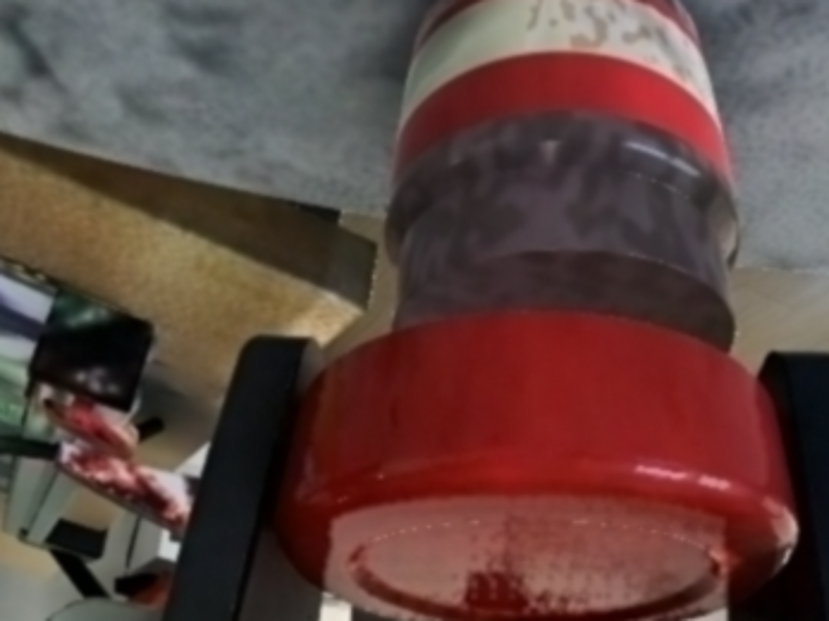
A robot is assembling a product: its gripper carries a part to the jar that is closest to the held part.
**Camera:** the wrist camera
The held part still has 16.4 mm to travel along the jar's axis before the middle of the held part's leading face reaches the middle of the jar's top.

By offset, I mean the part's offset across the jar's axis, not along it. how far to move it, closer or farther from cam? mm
farther, 11 mm
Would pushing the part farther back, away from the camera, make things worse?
No
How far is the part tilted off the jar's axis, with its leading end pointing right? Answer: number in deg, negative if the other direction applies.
0
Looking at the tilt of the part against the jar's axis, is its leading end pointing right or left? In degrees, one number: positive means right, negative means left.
0
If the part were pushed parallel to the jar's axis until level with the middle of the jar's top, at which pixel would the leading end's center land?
[539, 302]
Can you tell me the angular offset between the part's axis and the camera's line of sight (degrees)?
63 degrees
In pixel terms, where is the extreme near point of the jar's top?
[566, 248]
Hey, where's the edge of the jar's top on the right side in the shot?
[734, 349]
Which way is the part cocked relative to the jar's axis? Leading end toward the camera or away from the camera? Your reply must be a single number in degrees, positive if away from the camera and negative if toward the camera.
7
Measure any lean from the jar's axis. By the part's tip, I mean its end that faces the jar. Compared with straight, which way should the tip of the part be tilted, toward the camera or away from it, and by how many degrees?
Toward the camera, 7°
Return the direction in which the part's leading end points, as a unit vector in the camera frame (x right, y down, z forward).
[0.05, -0.74, 0.67]
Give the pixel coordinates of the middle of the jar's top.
[563, 350]
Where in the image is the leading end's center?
[536, 453]
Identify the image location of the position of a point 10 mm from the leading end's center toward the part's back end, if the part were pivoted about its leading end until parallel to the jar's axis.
[534, 559]
